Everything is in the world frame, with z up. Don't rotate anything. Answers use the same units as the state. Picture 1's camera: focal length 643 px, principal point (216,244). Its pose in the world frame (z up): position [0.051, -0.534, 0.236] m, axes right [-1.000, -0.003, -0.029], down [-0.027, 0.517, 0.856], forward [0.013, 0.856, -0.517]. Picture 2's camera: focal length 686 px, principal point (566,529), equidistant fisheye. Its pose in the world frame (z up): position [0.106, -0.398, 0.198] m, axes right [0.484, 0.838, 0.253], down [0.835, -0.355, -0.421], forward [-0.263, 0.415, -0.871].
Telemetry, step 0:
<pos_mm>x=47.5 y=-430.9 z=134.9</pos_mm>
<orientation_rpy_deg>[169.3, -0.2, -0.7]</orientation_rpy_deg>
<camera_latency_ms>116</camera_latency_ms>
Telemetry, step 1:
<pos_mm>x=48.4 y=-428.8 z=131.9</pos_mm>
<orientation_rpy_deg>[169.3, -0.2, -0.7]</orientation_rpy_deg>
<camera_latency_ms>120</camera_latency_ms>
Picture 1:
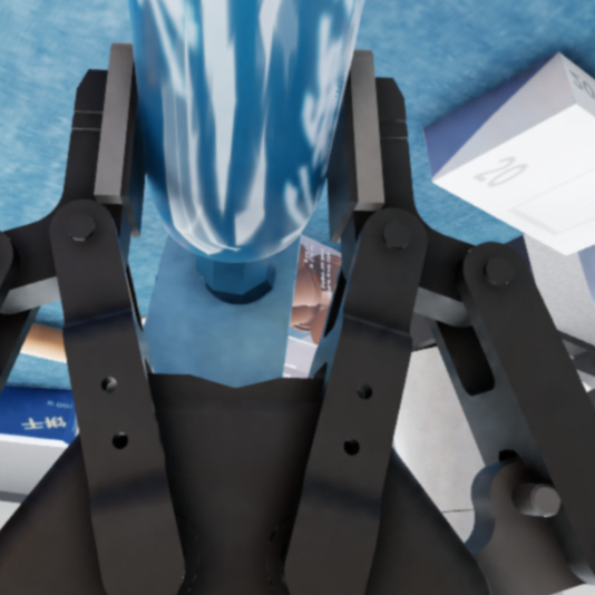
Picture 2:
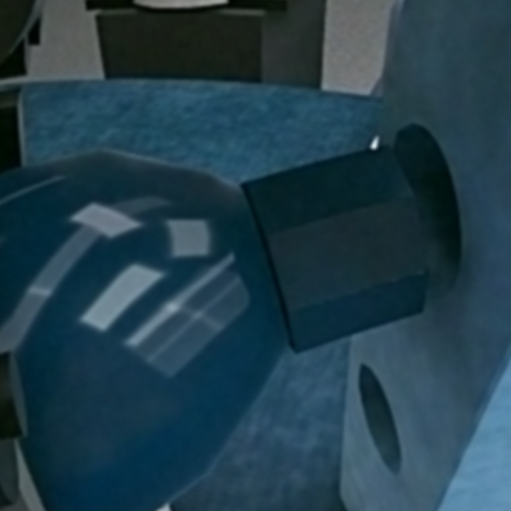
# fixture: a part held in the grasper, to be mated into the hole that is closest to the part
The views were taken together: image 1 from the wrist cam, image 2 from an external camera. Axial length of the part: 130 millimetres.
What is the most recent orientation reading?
[169.3, -0.2, -0.7]

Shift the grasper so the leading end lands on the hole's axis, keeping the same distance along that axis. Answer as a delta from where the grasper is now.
x=-2.0 y=0.0 z=-0.3
